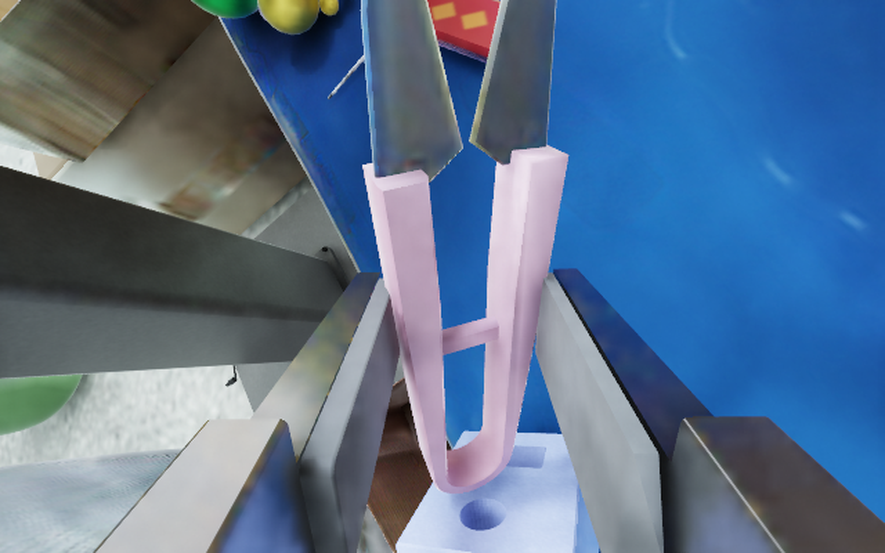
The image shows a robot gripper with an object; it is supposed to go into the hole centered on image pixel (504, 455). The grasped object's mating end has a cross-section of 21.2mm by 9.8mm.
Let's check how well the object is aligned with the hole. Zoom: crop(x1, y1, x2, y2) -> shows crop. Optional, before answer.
crop(240, 63, 730, 553)
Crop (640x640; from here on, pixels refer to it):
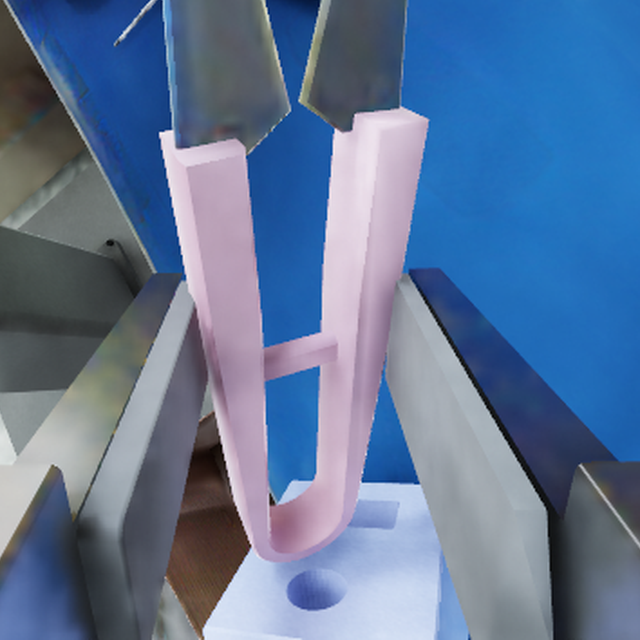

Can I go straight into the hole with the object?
Not yet. Tilt the object's rear end 6° left and 28° farther from the camera, pivoting on its leading end. Roll it 38° clockwise, as seen from its rear end. Shift the object 0.0106 m right and 0.0177 m farther from the camera. Then guide it straight in.

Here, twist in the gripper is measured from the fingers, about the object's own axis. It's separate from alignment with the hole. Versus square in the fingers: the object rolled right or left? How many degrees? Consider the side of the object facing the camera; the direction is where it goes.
Right, 22°

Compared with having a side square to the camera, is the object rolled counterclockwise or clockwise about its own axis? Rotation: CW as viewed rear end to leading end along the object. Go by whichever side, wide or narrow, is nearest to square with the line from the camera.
Counterclockwise
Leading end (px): (294, 534)
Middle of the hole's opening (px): (345, 512)
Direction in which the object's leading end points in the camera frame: [0.03, 0.83, 0.56]
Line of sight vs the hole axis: 60°
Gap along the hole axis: 0.0070 m
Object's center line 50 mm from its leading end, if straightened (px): (254, 267)
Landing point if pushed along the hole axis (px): (300, 569)
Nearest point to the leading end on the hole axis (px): (341, 481)
